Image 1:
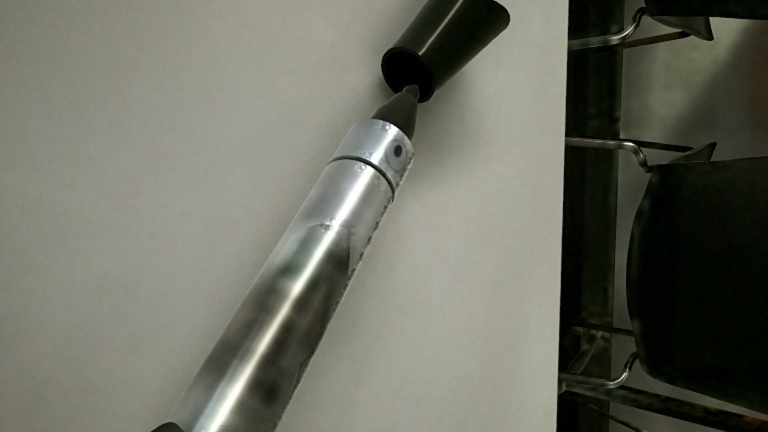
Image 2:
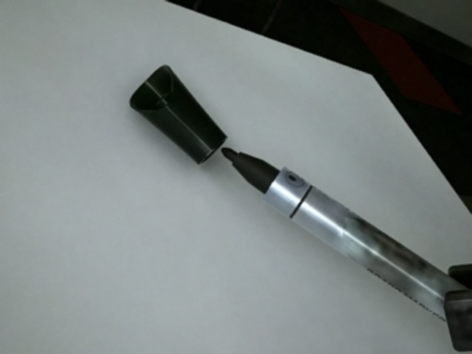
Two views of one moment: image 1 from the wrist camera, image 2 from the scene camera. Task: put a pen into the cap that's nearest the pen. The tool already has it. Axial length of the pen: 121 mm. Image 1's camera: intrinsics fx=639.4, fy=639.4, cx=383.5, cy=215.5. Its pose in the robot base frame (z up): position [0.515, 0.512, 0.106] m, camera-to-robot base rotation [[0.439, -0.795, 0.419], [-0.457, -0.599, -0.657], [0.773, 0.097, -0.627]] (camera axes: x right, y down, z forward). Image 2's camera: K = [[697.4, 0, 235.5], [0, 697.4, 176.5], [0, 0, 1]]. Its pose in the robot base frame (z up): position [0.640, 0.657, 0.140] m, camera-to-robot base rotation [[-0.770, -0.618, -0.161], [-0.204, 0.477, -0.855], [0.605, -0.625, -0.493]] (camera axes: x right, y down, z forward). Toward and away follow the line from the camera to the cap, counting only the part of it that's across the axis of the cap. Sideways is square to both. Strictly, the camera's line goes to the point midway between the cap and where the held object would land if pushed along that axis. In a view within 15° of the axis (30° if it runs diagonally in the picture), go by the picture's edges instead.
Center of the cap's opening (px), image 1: (407, 75)
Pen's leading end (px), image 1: (415, 86)
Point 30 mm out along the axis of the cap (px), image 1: (336, 147)
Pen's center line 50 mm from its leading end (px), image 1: (332, 232)
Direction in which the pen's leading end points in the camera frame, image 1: [0.35, -0.69, 0.63]
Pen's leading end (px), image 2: (221, 148)
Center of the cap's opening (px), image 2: (213, 151)
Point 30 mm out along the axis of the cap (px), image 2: (268, 208)
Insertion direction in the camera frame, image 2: [-0.69, -0.72, 0.02]
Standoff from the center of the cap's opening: 1.2 mm
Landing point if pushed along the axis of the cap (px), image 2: (219, 146)
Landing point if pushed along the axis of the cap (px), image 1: (417, 83)

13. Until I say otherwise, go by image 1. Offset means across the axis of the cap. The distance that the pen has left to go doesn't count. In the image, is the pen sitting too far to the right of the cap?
Yes

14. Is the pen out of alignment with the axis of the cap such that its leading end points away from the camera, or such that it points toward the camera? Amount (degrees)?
Away, 8 degrees

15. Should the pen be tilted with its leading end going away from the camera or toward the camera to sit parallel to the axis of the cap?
Toward

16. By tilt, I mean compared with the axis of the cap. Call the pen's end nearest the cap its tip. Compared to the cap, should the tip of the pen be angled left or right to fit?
Right.

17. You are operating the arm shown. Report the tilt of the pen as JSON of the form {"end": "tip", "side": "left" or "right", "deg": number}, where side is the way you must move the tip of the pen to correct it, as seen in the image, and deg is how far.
{"end": "tip", "side": "right", "deg": 9}

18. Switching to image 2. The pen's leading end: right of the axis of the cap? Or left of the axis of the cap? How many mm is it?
Right, 3.0 mm

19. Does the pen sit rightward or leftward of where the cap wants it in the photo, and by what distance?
Rightward, 3.0 mm
